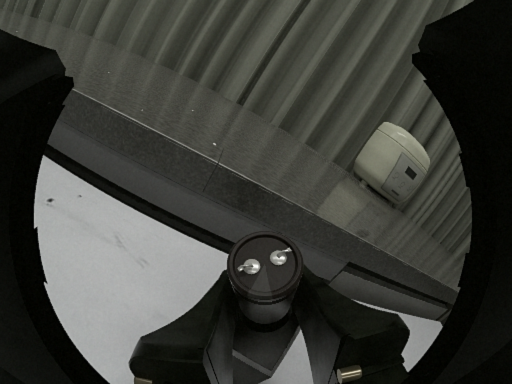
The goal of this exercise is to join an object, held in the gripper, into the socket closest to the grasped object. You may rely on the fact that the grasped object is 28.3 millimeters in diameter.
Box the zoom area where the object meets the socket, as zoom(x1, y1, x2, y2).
zoom(150, 184, 350, 384)
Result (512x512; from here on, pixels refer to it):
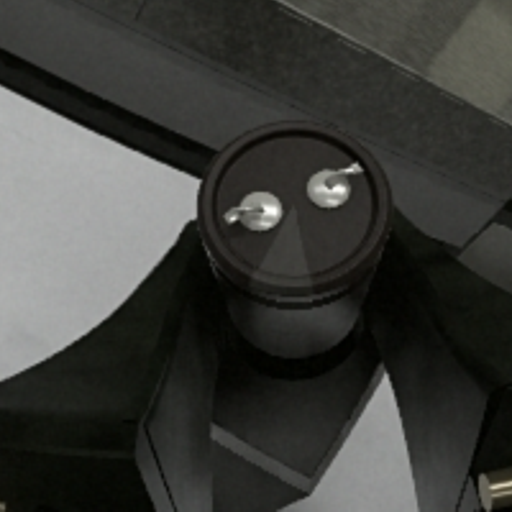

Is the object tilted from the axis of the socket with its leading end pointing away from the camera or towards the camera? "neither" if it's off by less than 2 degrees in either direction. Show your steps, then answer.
If it were straight, the object would be seen about 25° from end-on
It's seen about 16° from end-on
Its rear end leans 25 - 16 = 9° towards the camera, so its leading end points away from the camera
Answer: away

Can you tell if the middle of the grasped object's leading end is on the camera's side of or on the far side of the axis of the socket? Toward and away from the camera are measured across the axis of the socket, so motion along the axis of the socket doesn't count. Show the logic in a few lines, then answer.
Leading end at (294, 295), socket at (294, 316)
Gap along the axis ≈ 2.5 mm
Pushed straight in, it lands at (294, 300)
Its miss has a component of 16.4 px away from the camera
Scale that way ≈ 4.11 px/mm
Offset = 16.4 / 4.11 = 4.0 mm
Answer: far side
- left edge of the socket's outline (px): (225, 320)
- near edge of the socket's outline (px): (298, 380)
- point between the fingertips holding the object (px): (290, 242)
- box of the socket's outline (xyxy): [225, 258, 363, 380]
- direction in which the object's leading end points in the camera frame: [0.03, 0.67, 0.74]
